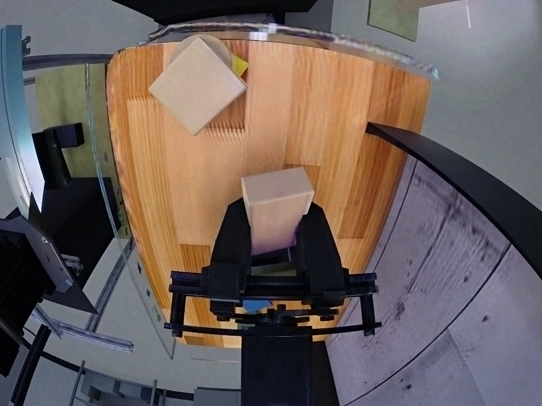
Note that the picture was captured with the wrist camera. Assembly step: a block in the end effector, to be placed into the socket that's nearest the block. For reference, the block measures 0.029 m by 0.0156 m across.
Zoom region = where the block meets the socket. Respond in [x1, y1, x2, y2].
[210, 160, 350, 300]
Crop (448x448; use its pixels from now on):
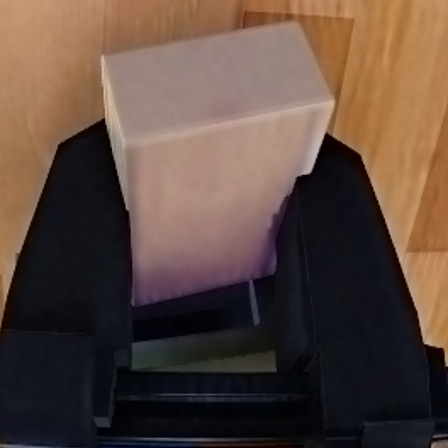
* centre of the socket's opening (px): [180, 296]
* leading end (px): [194, 258]
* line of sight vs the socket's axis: 21°

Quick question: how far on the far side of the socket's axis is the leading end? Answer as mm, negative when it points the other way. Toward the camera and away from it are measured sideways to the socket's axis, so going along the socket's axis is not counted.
4.5

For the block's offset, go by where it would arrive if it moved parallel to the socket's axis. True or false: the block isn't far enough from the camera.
False
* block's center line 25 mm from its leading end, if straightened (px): [182, 201]

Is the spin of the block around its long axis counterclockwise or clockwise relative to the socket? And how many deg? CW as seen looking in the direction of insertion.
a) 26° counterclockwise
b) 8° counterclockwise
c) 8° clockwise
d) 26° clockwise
b
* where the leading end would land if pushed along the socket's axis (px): [197, 271]
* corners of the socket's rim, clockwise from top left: [105, 269], [247, 248], [260, 324], [111, 345]
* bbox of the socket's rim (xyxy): [105, 248, 260, 345]

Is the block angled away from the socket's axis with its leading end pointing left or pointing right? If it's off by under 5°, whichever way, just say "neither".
left

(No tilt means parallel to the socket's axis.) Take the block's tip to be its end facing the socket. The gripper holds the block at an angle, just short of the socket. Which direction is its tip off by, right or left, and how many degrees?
Left, 8 degrees
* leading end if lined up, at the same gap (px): [176, 284]

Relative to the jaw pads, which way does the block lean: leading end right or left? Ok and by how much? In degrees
0°

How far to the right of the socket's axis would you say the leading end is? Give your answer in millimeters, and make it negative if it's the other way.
4.8

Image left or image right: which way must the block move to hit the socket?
Image left
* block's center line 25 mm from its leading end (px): [201, 200]

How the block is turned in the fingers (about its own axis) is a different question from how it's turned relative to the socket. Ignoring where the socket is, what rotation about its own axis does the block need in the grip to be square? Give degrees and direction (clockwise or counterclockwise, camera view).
15° clockwise

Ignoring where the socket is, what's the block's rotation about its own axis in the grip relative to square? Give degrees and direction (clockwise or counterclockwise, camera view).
15° counterclockwise
